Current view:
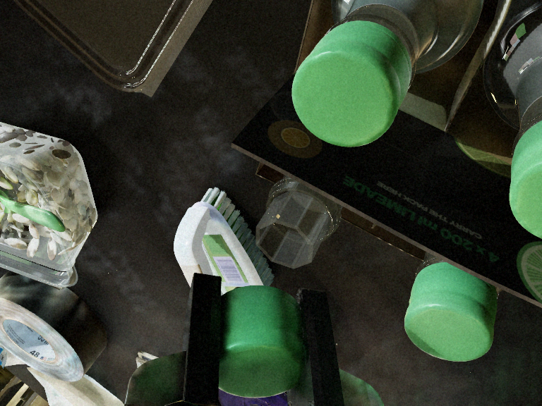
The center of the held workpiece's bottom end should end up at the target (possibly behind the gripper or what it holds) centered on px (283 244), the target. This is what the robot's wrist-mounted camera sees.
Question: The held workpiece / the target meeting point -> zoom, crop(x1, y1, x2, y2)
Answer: crop(160, 166, 400, 406)
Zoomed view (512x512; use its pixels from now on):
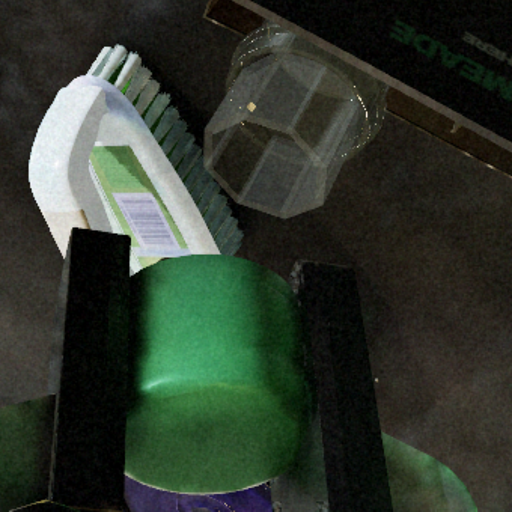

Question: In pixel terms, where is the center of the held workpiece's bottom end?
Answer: (204, 315)

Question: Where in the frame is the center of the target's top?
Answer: (263, 167)

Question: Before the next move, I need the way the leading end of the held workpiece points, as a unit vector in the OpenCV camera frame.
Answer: [-0.04, -0.65, 0.76]

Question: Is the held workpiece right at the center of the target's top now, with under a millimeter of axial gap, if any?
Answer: no

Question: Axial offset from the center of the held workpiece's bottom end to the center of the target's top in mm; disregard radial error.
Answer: 25.7 mm

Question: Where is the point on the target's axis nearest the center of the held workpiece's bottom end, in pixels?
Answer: (191, 297)

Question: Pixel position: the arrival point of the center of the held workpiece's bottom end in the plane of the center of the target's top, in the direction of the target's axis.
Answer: (274, 184)

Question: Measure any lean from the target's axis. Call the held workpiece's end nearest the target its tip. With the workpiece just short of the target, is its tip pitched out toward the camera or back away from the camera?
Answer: Back away from the camera

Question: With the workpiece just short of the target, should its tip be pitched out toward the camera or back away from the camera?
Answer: Out toward the camera

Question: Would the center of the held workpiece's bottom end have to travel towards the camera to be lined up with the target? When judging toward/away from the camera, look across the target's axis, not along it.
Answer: yes

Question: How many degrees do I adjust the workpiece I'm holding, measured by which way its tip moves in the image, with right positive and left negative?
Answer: 23°
